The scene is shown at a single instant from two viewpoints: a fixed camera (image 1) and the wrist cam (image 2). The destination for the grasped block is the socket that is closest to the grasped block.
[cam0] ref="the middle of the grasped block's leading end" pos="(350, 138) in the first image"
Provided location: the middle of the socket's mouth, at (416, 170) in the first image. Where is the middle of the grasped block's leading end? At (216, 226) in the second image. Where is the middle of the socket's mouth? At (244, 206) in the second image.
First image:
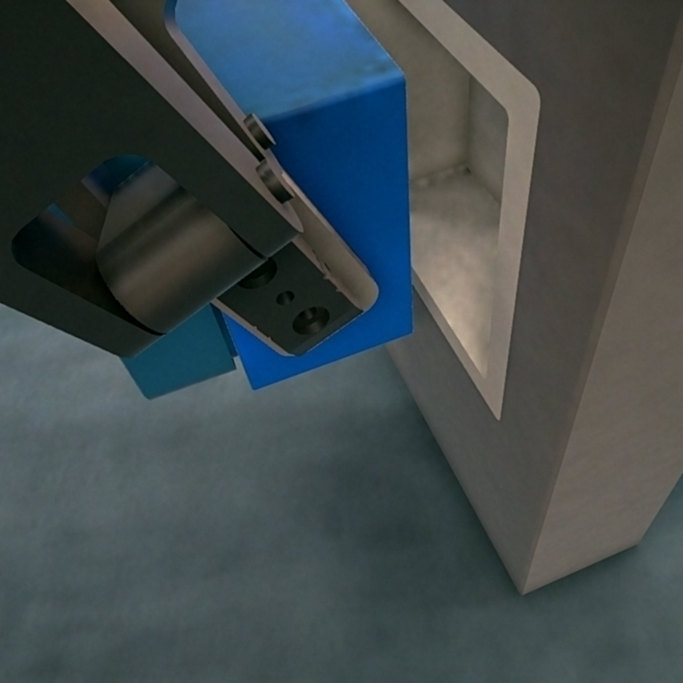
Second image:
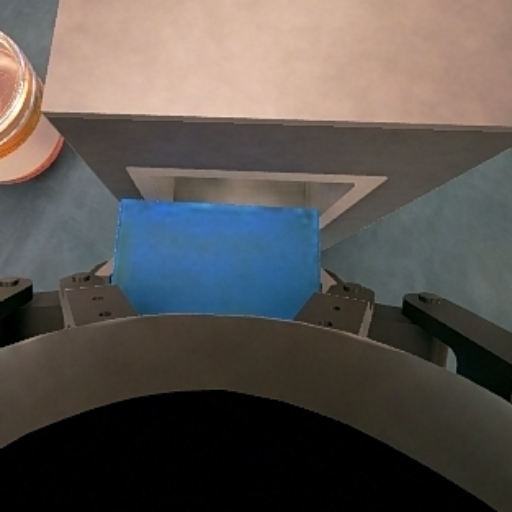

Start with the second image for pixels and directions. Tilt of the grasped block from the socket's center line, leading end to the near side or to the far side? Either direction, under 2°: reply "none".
none
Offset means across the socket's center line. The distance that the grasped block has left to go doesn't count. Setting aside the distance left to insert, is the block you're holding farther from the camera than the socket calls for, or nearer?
Nearer
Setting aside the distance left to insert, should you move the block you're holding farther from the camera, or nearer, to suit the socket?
Farther
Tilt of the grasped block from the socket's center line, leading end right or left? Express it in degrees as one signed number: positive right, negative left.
0
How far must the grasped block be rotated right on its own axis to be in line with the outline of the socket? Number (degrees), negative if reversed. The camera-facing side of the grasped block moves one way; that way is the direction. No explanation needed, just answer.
-1
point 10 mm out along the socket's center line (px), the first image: (371, 186)
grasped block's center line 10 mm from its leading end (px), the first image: (305, 152)
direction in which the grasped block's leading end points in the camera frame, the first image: [0.93, -0.34, 0.13]
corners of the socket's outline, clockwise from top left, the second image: (150, 175), (358, 183), (306, 227), (171, 222)
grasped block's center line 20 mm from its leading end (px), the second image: (214, 277)
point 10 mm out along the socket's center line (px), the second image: (243, 230)
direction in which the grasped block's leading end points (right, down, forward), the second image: [0.06, -0.96, 0.26]
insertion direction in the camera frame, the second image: [0.05, -0.97, 0.24]
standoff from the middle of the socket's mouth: 9.9 mm
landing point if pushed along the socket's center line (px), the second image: (217, 202)
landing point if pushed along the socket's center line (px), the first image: (393, 123)
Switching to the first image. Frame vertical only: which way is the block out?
Toward the top
